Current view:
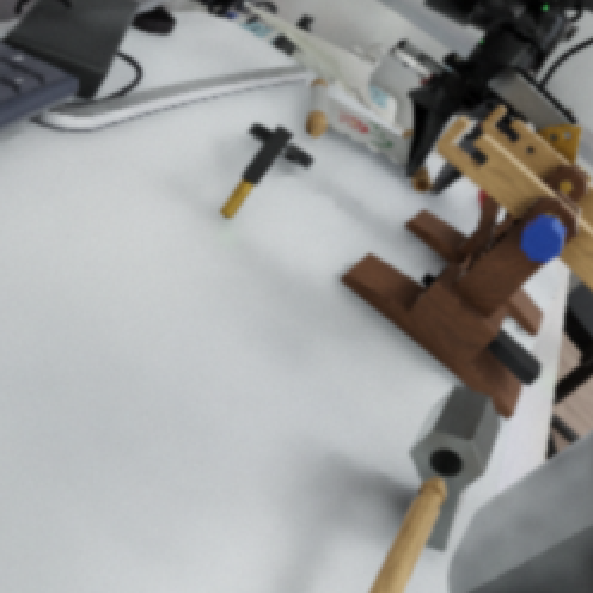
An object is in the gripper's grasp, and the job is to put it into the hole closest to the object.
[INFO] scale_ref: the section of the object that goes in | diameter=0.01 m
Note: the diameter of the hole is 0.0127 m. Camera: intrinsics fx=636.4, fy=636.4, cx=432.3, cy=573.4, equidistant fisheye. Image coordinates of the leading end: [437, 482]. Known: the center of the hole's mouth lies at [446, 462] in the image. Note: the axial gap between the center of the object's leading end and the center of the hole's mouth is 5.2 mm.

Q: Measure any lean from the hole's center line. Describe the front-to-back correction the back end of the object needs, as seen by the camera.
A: Leaning toward the camera
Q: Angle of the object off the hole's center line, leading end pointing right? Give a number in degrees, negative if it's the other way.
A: 1
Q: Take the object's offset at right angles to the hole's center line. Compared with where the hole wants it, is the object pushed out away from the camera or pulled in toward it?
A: Pushed out
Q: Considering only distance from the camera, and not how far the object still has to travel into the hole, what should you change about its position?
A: Move it closer to the camera
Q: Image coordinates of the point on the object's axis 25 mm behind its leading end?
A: [416, 527]
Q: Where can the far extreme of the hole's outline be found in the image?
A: [440, 475]
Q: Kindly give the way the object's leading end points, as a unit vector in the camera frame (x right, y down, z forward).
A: [0.29, -0.71, 0.64]
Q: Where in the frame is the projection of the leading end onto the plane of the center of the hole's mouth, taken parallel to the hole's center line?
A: [441, 474]
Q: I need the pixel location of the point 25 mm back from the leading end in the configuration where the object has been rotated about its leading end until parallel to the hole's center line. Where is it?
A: [419, 525]
